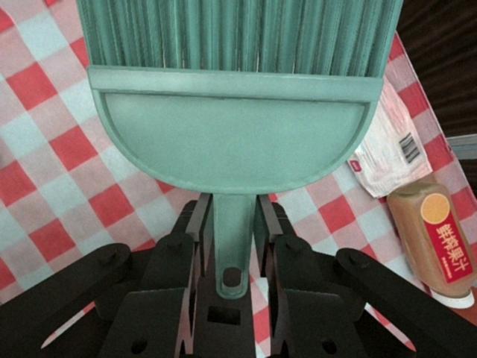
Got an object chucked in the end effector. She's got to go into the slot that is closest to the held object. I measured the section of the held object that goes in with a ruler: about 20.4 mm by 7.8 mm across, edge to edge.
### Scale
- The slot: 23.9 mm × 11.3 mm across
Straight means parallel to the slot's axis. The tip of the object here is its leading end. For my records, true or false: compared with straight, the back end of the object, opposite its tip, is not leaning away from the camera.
True
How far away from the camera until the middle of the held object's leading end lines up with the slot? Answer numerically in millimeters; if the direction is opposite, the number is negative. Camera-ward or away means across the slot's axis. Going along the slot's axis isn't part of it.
0
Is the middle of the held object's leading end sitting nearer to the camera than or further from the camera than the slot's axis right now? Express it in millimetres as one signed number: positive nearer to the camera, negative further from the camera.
0
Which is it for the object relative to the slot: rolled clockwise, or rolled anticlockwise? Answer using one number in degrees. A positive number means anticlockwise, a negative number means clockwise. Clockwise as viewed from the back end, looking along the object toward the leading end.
0.3
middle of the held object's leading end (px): (231, 294)
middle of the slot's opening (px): (224, 315)
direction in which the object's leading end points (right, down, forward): [-0.04, 0.93, 0.36]
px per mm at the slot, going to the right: 1.4
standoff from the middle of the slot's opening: 23 mm
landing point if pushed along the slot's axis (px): (225, 316)
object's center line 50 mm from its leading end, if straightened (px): (248, 234)
